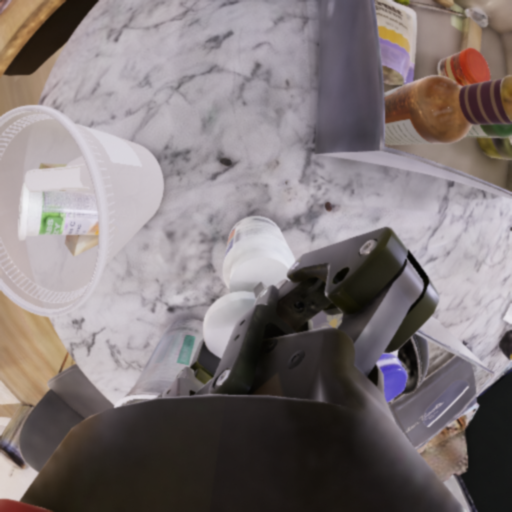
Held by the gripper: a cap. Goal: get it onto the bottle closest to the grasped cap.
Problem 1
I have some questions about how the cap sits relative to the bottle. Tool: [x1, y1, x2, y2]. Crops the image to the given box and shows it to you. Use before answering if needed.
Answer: [150, 200, 350, 400]
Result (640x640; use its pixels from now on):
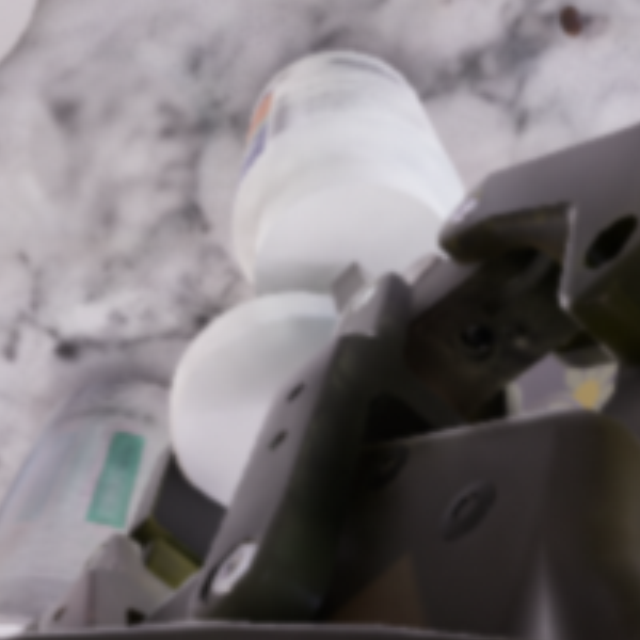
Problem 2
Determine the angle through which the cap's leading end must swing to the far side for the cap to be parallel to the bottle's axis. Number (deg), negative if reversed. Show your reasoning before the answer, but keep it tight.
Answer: Leading end at (291, 402)
10 mm back along its center line: (299, 428)
If it were straight, that would be at (291, 433)
The difference has a component of 4.4 px to the near side
At about 4.22 px/mm, that's 4.4 / 4.22 = 1.0 mm
Its rear end leans asin(1.0 / 10) = 6° that way, so its leading end points to the far side
Final answer: -6
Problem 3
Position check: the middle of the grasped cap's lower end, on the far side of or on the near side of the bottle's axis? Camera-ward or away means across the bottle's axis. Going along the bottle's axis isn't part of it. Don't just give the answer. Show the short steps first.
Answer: Leading end at (291, 402), bottle at (359, 281)
Gap along the axis ≈ 10.3 mm
Pushed straight on, it lands at (291, 372)
Its miss has a component of 86.6 px to the far side
Scale that way ≈ 4.28 px/mm
Offset = 86.6 / 4.28 = 20.2 mm
Final answer: far side
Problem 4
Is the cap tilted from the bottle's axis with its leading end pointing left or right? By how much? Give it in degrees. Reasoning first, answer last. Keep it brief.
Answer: Leading end at (291, 402)
10 mm back along its center line: (299, 428)
If it were straight, that would be at (291, 433)
The difference has a component of 8.2 px right
At about 5.45 px/mm, that's 8.2 / 5.45 = 1.5 mm
Its rear end leans asin(1.5 / 10) = 9° that way, so its leading end points left
Final answer: 9° left
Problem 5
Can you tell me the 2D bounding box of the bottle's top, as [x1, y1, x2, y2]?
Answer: [253, 182, 461, 368]
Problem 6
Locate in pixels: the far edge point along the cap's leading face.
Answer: (302, 497)
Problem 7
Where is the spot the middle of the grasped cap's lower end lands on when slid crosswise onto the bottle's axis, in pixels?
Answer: (363, 307)
